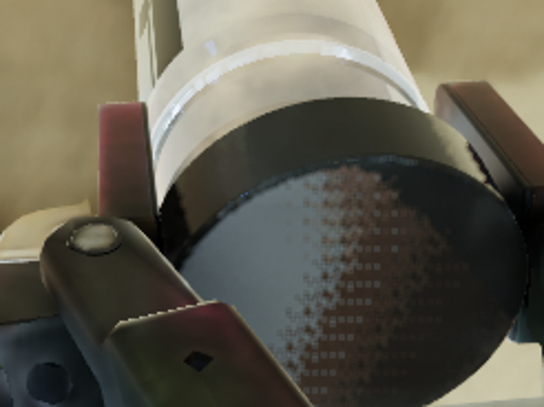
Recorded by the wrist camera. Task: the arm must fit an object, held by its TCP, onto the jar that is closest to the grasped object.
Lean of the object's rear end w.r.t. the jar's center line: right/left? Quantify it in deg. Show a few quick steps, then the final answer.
Leading end at (321, 243)
10 mm back along its center line: (340, 296)
If it were straight, that would be at (333, 293)
The difference has a component of 5.3 px right
At about 8.43 px/mm, that's 5.3 / 8.43 = 0.6 mm
Its rear end leans asin(0.6 / 10) = 3° that way, so its leading end points left
Answer: right, 3°

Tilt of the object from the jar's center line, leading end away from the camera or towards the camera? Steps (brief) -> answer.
If it were straight, the object would be seen about 37° from end-on
It's seen about 42° from end-on
Its rear end leans 42 - 37 = 5° away from the camera, so its leading end points towards the camera
Answer: towards

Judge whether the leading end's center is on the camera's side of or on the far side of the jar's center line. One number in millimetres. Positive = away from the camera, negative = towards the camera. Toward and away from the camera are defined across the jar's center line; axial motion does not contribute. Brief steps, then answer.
Leading end at (321, 243), jar at (304, 226)
Gap along the axis ≈ 7.7 mm
Pushed straight on, it lands at (312, 209)
Its miss has a component of 14.7 px towards the camera
Scale that way ≈ 6.08 px/mm
Offset = 14.7 / 6.08 = 2.4 mm
Answer: -2.4
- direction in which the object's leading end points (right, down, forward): [-0.09, -0.58, 0.81]
